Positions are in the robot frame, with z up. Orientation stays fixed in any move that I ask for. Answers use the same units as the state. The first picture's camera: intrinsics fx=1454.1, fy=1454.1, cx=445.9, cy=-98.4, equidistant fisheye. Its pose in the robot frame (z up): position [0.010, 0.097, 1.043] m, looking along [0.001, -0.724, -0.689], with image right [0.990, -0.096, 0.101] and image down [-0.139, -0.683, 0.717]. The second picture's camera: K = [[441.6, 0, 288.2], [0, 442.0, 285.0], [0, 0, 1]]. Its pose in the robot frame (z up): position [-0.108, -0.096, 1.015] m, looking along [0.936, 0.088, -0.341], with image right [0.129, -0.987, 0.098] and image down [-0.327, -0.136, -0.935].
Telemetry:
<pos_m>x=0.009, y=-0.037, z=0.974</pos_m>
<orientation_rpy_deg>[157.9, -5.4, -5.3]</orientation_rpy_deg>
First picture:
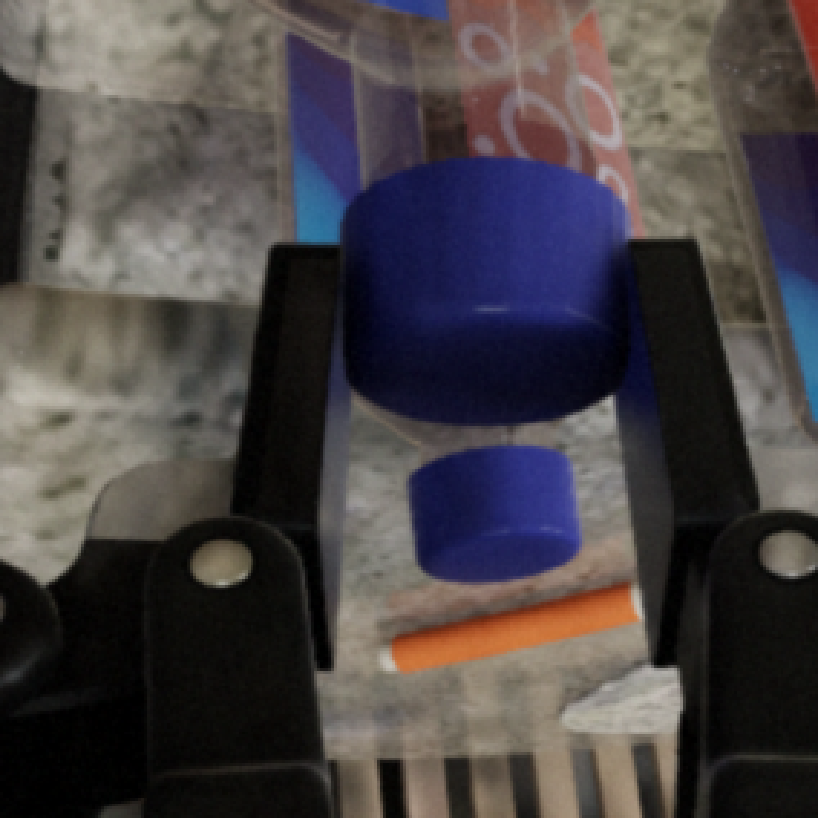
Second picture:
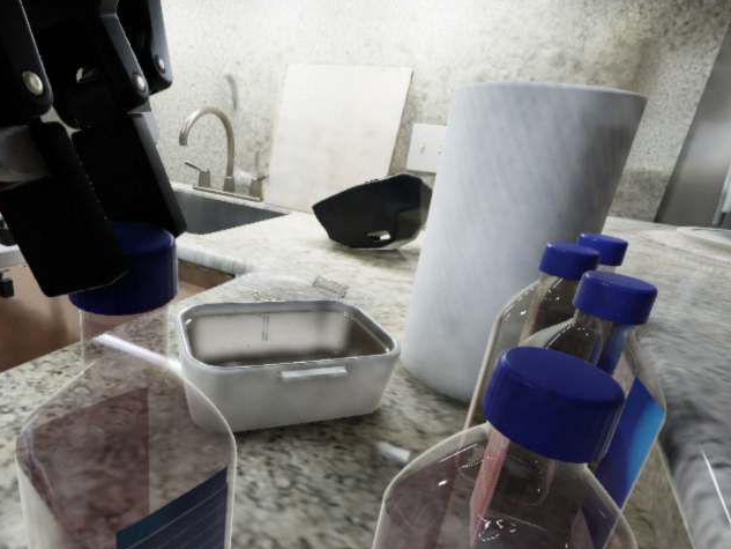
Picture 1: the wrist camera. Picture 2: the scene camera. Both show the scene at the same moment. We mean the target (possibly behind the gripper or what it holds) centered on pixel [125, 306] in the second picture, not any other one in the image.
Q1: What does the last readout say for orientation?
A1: [157.9, -5.4, -5.3]
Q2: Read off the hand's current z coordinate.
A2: 0.974 m
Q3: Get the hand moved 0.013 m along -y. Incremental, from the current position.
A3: x=0.000, y=-0.013, z=0.000
